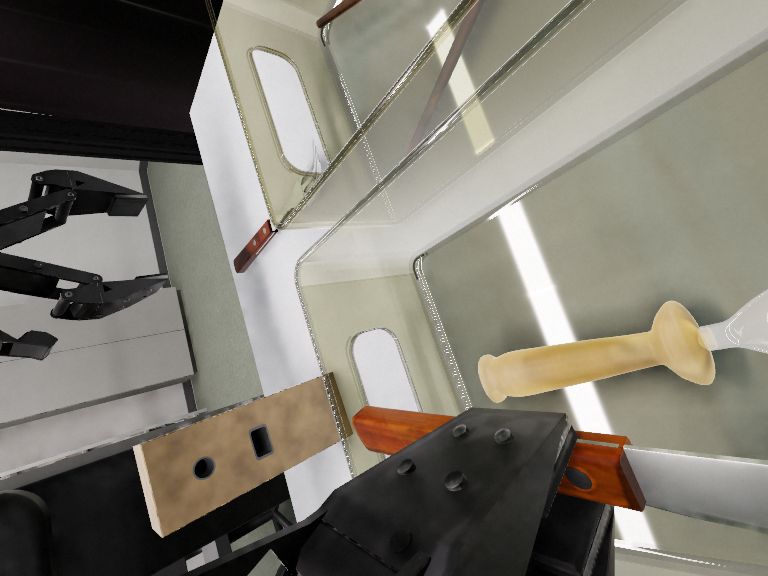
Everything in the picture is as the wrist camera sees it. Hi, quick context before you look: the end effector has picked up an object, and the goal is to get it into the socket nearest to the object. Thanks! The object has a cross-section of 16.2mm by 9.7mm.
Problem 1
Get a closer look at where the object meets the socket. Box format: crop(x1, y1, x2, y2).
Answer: crop(200, 310, 420, 530)
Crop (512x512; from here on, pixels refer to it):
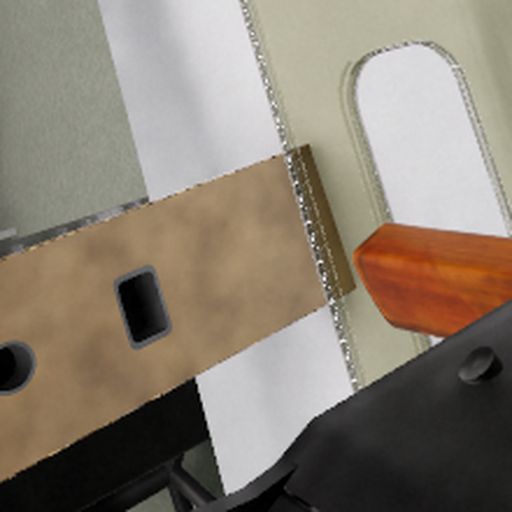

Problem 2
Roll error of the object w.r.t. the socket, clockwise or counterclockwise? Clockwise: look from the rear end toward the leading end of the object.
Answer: counterclockwise

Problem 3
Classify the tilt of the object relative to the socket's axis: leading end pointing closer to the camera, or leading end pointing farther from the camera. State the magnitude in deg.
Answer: 2 deg farther

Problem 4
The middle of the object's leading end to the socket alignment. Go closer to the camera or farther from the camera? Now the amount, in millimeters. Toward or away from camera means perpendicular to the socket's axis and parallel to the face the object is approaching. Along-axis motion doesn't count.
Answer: 2.0 mm farther

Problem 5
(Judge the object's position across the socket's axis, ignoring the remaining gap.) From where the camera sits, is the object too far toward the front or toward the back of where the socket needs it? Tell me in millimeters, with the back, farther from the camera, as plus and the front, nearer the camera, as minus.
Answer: -2.0 mm

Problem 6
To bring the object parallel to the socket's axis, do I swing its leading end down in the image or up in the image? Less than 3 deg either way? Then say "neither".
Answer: down

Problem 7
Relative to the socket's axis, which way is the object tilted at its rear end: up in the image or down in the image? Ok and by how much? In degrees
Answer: 9 deg down

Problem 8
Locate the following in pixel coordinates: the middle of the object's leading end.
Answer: [386, 273]

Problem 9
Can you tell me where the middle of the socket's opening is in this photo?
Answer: [143, 306]

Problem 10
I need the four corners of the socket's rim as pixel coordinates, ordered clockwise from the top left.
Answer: [116, 284], [151, 269], [169, 327], [134, 345]

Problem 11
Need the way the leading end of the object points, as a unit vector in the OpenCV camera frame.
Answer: [-0.59, 0.21, 0.78]

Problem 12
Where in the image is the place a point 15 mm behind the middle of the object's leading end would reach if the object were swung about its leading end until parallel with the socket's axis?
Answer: [438, 267]

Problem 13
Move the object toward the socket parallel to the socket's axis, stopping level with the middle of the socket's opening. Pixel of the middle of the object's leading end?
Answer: [136, 304]
